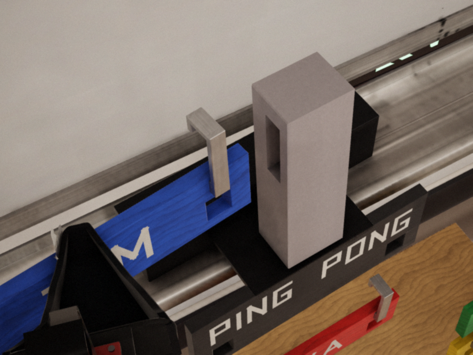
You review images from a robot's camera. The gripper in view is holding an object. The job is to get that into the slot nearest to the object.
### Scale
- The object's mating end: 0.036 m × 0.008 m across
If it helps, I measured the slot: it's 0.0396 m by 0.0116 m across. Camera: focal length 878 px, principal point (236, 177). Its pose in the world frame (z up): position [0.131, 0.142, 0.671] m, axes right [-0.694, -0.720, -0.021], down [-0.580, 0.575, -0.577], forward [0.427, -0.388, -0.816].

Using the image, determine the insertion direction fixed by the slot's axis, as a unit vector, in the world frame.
[-0.20, -0.98, 0.00]

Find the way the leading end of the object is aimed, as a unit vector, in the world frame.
[-0.12, -0.99, -0.01]

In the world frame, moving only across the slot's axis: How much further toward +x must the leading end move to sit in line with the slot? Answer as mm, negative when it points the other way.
5.5
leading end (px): (244, 173)
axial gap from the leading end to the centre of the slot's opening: 19.3 mm

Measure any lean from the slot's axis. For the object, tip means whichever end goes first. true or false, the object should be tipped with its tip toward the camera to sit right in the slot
true

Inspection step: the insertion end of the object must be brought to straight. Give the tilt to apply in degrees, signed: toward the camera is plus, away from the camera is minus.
3°
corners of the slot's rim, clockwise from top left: (265, 114), (279, 130), (280, 183), (267, 168)
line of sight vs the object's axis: 69 deg
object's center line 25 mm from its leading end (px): (200, 200)

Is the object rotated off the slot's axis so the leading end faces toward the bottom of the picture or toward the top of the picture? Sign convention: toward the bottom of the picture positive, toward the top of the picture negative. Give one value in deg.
-3

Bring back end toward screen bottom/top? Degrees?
Toward screen top, 3°

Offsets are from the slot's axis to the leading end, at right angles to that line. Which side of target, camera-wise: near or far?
Near.

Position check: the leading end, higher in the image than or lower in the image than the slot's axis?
lower
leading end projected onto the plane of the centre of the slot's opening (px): (279, 154)
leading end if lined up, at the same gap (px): (238, 168)
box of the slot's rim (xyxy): [265, 114, 280, 183]
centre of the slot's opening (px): (273, 150)
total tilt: 5 deg
